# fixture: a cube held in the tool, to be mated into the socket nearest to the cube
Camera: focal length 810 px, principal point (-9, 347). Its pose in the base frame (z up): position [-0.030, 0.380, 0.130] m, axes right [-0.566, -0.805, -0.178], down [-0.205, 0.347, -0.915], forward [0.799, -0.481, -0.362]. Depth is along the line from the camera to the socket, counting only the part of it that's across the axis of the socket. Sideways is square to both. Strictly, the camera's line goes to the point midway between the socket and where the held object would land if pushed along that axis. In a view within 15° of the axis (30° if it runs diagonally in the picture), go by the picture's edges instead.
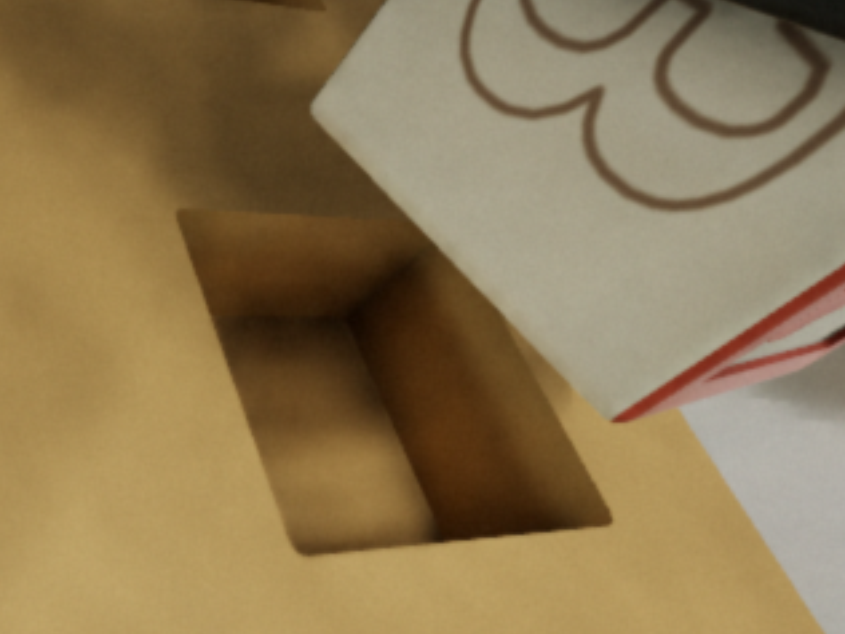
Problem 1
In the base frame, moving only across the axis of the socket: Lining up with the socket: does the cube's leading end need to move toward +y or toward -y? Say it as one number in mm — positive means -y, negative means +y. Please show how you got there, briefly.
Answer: Move toward the bottom of the picture ≈ -0.3 mm, along [-0.72, -0.06, -0.69]
Move away from the viewer ≈ -3.1 mm, along [0.04, -1.00, 0.04]
y: -0.3 × -0.06 + -3.1 × -1.0 = 3.1 mm
Answer: -3.1
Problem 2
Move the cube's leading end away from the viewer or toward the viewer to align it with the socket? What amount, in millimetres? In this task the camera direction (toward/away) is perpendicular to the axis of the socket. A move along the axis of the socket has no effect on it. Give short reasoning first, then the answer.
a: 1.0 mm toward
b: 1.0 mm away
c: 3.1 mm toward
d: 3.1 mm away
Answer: Leading end at (544, 243), socket at (385, 359)
Gap along the axis ≈ 15.5 mm
Pushed straight in, it lands at (406, 348)
Its miss has a component of 22.5 px away from the viewer
Scale that way ≈ 7.24 px/mm
Offset = 22.5 / 7.24 = 3.1 mm
Answer: c
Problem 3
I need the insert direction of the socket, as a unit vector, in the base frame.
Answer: [0.69, 0.00, -0.72]
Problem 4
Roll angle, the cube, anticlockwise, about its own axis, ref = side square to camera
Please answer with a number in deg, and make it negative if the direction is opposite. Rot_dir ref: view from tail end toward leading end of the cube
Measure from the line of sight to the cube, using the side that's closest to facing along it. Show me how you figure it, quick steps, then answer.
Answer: Across its leading end, its midline runs from (413, 120) to (712, 401)
Square to the camera, that would run from (387, 122) to (729, 385)
So it's rolled about 17° clockwise
Answer: -17
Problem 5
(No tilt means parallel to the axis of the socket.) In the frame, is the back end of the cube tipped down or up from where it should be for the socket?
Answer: up
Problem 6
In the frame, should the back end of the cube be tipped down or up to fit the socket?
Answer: down
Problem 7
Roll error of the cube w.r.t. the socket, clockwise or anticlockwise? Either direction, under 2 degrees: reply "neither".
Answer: Anticlockwise
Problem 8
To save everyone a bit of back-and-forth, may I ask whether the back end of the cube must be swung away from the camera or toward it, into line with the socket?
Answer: Toward
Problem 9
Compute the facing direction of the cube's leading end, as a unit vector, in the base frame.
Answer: [0.61, 0.17, -0.77]
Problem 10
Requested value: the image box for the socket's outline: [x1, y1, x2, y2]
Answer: [171, 207, 619, 557]
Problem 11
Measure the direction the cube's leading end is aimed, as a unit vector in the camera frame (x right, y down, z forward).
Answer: [-0.35, 0.64, 0.69]
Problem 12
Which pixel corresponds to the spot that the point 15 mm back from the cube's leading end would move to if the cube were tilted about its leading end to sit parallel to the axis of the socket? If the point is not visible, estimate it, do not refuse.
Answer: (745, 89)
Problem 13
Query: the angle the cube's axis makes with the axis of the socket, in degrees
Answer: 11 degrees
